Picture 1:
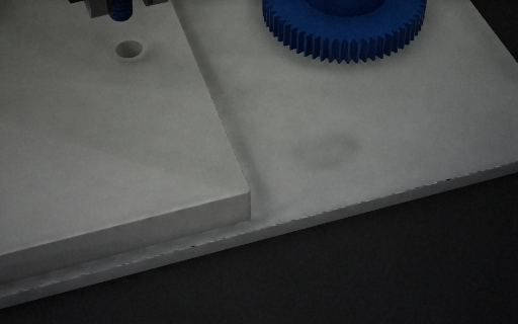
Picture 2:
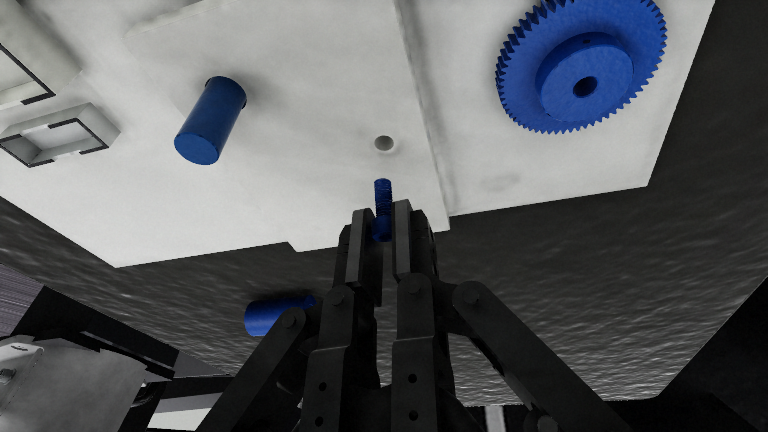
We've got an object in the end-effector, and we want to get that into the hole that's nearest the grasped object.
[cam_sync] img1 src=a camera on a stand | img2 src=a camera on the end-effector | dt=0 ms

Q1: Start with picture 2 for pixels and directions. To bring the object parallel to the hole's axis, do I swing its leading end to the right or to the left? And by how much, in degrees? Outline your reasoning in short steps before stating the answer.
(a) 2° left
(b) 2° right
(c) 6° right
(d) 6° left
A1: Leading end at [382, 182]
20 mm back along its center line: [385, 223]
If it were straight, that would be at [381, 216]
The difference has a component of 4.7 px to the right
At about 2.37 px/mm, that's 4.7 / 2.37 = 2.0 mm
Its rear end leans asin(2.0 / 20) = 6° that way, so its leading end points to the left
So: c
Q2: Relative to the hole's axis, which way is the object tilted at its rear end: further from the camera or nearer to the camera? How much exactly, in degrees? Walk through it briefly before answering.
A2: Leading end at [382, 182]
20 mm back along its center line: [385, 223]
If it were straight, that would be at [381, 216]
The difference has a component of 8.0 px further from the camera
At about 1.48 px/mm, that's 8.0 / 1.48 = 5.4 mm
Its rear end leans asin(5.4 / 20) = 16° that way, so its leading end points nearer to the camera
So: further, 16°
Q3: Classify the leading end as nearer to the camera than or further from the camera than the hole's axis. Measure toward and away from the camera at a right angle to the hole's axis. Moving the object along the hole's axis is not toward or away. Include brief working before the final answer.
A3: Picture 2: leading end at [382, 182], hole at [384, 143]
Picture 1: leading end at [120, 12], hole at [129, 48]
Let g be the gap along the axis, d the offset away from picture 2's camera, and s the offset to the right in picture 2
s ≈ 0.1 mm
In picture 2 it looks 17.0 mm out along the axis: 0.64 g + 0.77 d = 17.0
In picture 1 it looks 12.0 mm out along the axis: 0.76 g - 0.64 d - 0.12 s = 12.0
Solving: g = 20.2 mm, d = 5.3 mm
So: further
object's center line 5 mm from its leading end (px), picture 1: [120, 3]
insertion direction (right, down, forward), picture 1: [0.01, 0.67, 0.74]
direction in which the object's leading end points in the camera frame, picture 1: [-0.09, 0.45, 0.89]
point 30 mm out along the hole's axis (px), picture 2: [382, 189]
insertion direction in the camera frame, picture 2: [0.03, -0.77, 0.63]
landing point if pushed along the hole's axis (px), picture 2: [383, 152]
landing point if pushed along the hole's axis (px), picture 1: [127, 59]
